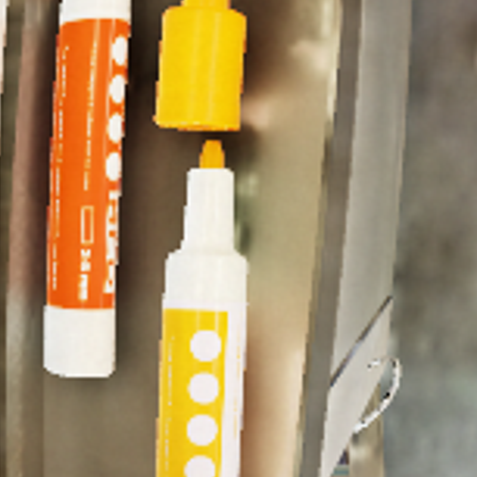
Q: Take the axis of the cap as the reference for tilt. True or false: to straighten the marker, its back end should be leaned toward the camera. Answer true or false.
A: false
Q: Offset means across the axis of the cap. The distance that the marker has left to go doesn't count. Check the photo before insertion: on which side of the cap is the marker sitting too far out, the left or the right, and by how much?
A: The right, 3.7 mm
